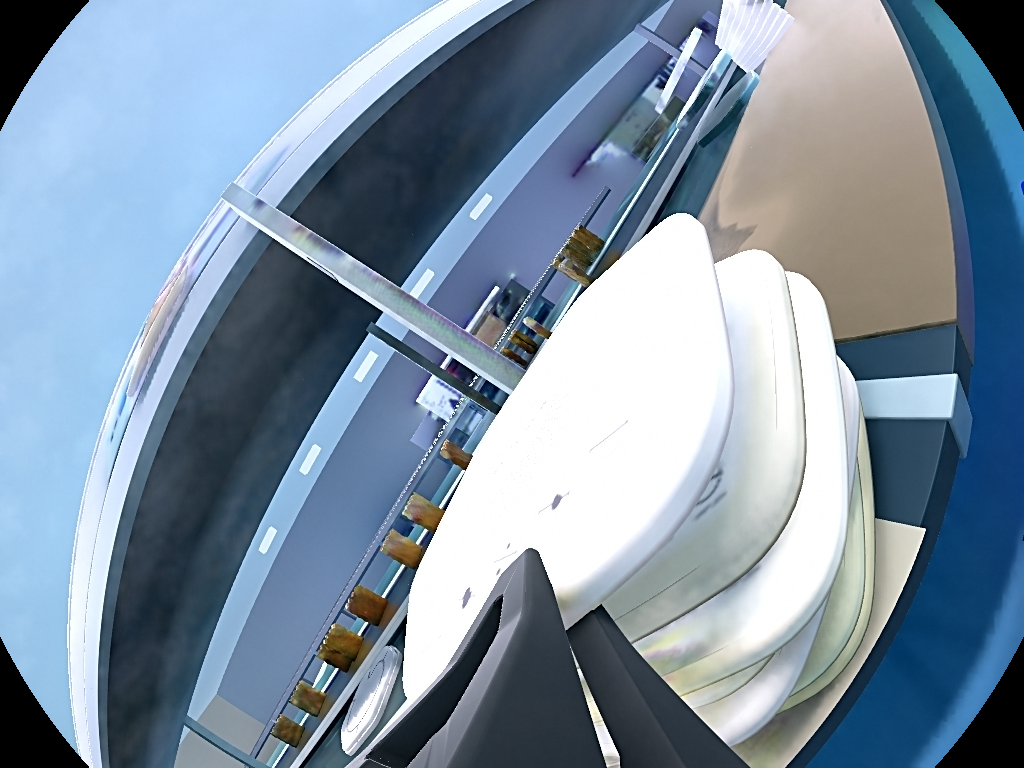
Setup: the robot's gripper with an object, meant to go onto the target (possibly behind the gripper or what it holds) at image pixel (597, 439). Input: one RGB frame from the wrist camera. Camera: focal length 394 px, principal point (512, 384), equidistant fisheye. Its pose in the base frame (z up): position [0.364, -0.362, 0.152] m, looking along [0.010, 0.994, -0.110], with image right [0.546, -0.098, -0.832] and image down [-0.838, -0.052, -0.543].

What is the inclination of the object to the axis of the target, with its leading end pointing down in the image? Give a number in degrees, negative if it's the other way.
-1

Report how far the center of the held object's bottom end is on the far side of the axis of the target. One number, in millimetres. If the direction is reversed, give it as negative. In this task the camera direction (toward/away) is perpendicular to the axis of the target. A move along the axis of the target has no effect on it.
-11.9

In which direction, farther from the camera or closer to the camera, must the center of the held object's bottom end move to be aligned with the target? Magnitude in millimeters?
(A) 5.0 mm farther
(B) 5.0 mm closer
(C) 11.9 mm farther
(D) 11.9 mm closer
C

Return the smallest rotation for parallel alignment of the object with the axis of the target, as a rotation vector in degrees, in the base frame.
[0, 1, 0]

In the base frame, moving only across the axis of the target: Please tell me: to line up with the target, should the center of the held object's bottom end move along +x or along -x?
+x

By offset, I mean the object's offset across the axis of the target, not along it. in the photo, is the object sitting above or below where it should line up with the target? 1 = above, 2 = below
2

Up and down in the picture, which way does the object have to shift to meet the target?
Up

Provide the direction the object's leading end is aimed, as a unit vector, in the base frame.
[0.02, 0.00, -1.00]

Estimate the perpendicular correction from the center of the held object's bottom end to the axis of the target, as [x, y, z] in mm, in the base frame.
[20.0, 12.7, 0.0]
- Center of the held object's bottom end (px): (536, 446)
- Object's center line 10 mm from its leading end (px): (520, 436)
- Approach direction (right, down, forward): [0.83, 0.54, 0.11]
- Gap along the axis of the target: 30.3 mm
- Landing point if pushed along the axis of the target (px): (584, 475)
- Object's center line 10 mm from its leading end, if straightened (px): (520, 435)
